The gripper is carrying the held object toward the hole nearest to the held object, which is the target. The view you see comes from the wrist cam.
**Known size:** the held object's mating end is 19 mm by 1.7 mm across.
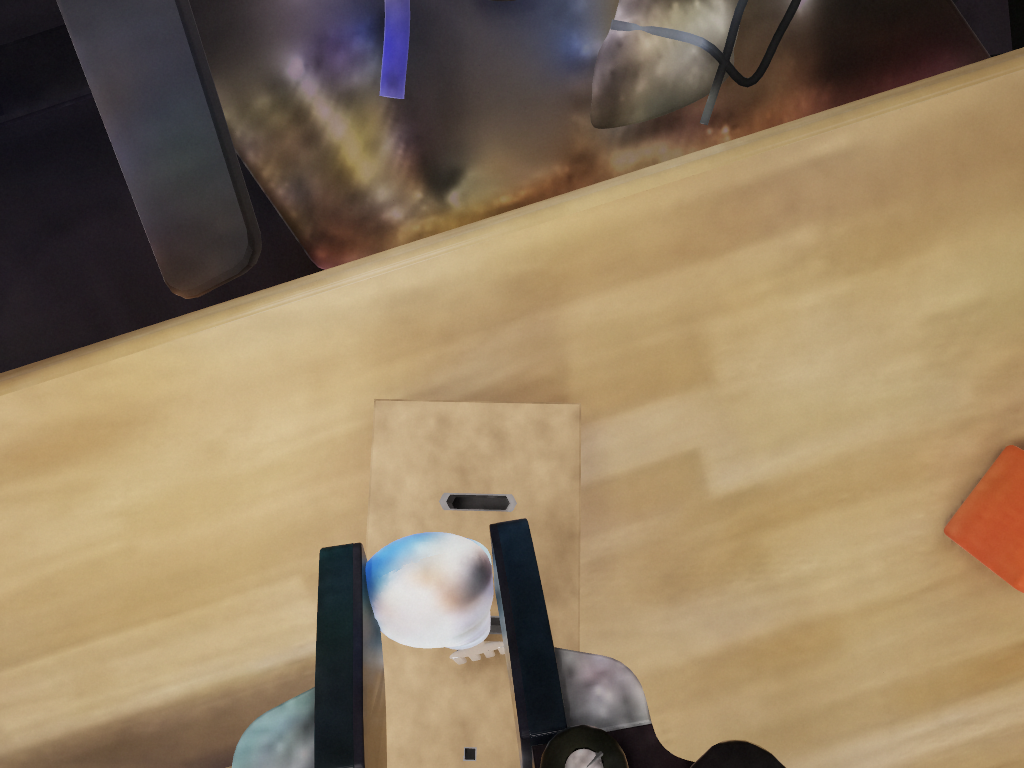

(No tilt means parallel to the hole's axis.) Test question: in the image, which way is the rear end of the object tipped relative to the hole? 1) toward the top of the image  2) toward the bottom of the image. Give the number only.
1
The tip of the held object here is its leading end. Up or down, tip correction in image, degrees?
Up 14°
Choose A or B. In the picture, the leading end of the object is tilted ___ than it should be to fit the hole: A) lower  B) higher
A
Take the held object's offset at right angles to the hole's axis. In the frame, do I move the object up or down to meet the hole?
up
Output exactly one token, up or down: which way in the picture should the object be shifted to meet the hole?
up
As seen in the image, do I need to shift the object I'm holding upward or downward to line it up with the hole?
upward
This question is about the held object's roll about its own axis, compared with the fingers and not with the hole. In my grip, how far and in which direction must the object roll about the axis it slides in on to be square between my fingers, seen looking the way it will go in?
3° clockwise
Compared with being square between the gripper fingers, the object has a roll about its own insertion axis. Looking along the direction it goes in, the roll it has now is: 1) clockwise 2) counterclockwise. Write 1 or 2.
2
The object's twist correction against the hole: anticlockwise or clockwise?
The twist correction is clockwise.
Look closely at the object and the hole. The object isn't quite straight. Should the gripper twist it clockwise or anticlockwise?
clockwise
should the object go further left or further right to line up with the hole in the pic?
further left
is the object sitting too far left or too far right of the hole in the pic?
too far right
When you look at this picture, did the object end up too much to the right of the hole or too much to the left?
right
